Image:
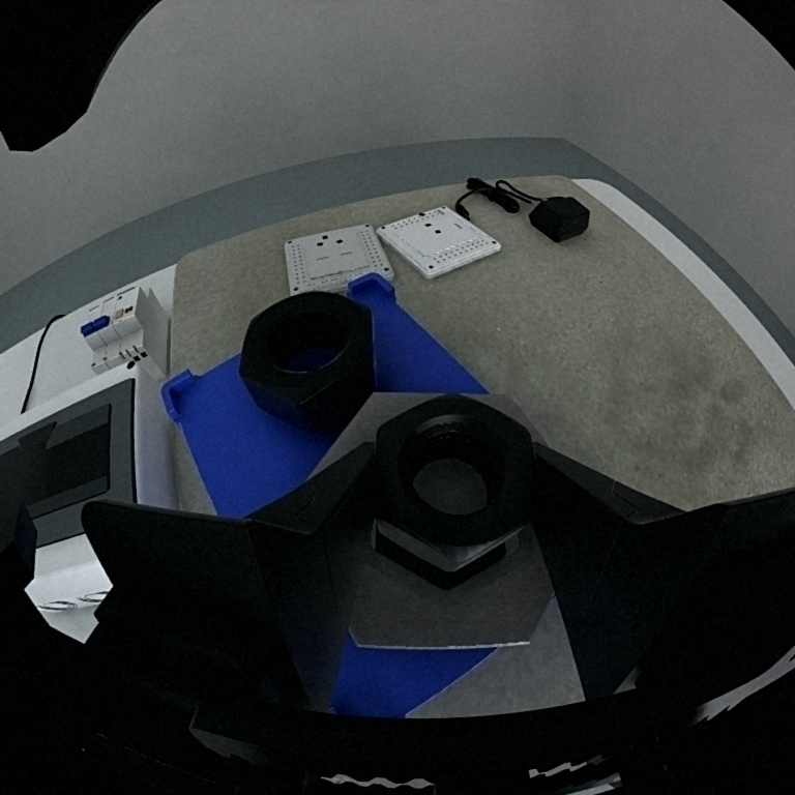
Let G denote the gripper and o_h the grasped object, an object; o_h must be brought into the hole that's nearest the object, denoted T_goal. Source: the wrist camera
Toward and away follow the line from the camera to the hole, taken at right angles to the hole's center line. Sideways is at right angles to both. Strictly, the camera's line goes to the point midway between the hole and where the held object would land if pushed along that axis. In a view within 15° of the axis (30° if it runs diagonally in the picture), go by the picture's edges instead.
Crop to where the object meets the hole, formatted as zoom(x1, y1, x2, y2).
zoom(270, 380, 550, 660)
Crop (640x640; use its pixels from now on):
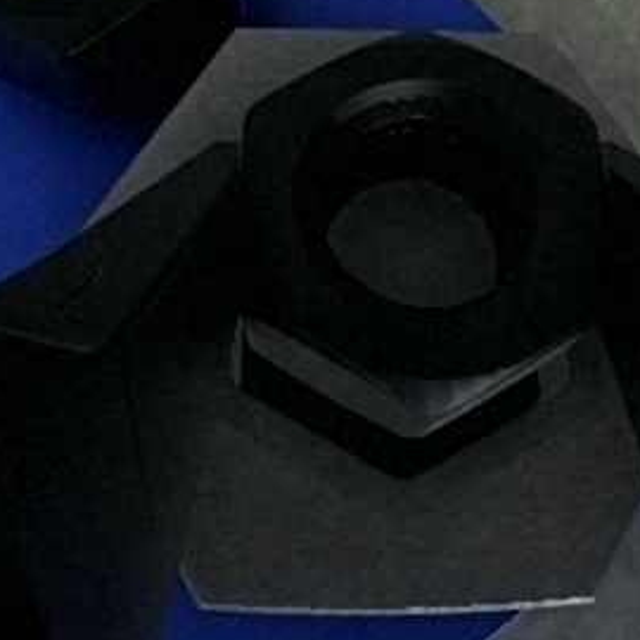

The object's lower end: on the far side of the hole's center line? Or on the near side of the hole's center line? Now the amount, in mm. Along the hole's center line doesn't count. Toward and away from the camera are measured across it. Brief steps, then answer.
Leading end at [406, 269], hole at [401, 294]
Gap along the axis ≈ 0.8 mm
Pushed straight in, it lands at [406, 271]
Its miss has a component of 23.4 px to the far side
Scale that way ≈ 6.95 px/mm
Offset = 23.4 / 6.95 = 3.4 mm
So: far side, 3.4 mm

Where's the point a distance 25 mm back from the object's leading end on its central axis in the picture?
[428, 204]

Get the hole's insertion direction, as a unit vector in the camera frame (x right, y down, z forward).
[0.02, 0.54, 0.84]

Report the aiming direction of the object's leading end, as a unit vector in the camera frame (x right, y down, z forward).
[0.02, 0.53, 0.85]

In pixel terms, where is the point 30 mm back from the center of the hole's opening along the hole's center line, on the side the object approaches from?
[429, 214]
